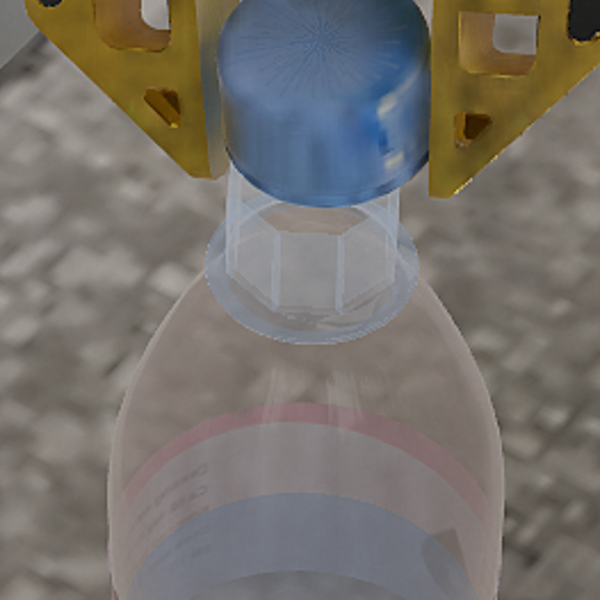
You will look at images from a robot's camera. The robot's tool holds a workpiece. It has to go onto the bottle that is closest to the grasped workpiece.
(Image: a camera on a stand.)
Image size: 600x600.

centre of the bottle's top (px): (314, 177)
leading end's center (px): (333, 128)
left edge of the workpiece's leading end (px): (223, 132)
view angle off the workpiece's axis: 43°
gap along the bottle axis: 6 mm
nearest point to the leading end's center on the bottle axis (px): (315, 149)
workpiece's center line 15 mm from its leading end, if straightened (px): (335, 54)
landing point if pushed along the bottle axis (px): (332, 157)

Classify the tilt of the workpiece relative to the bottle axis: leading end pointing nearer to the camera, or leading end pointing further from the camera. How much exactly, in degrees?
further, 3°

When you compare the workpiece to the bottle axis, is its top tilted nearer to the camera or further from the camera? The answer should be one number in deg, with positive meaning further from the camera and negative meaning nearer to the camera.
-3

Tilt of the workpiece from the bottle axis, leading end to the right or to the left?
right

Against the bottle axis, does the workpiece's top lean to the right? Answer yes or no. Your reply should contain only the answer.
no

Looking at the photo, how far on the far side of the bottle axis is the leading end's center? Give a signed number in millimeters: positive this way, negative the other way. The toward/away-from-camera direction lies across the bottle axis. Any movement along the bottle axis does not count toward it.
4

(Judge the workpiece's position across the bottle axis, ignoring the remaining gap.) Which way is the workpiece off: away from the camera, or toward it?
away
